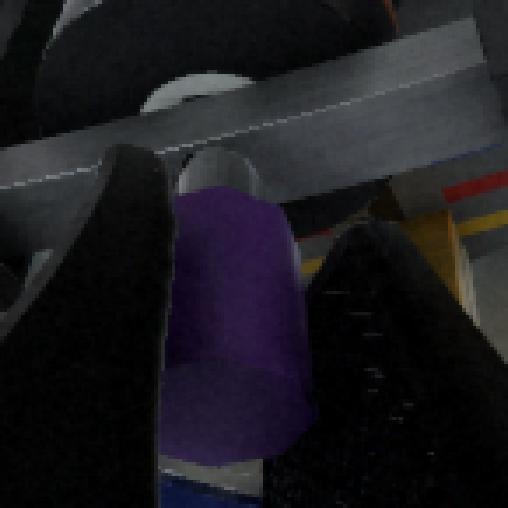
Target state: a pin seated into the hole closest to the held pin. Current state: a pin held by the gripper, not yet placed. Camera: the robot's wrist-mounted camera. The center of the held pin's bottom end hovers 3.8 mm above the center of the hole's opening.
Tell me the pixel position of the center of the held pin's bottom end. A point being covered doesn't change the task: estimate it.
(216, 165)
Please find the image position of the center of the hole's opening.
(215, 181)
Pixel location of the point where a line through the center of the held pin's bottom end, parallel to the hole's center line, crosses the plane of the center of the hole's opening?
(219, 142)
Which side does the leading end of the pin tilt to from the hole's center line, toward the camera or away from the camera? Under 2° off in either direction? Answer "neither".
away
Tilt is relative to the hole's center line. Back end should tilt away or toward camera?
away
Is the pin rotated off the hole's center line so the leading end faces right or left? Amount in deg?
4° left
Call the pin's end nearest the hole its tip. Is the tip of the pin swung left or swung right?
It's swung left.
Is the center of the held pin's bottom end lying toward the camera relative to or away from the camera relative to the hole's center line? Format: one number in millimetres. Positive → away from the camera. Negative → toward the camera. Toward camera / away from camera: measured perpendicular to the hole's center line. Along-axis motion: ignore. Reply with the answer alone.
-7.2
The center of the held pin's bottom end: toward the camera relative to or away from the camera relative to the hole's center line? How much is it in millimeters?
7.2 mm toward
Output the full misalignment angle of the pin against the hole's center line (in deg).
10
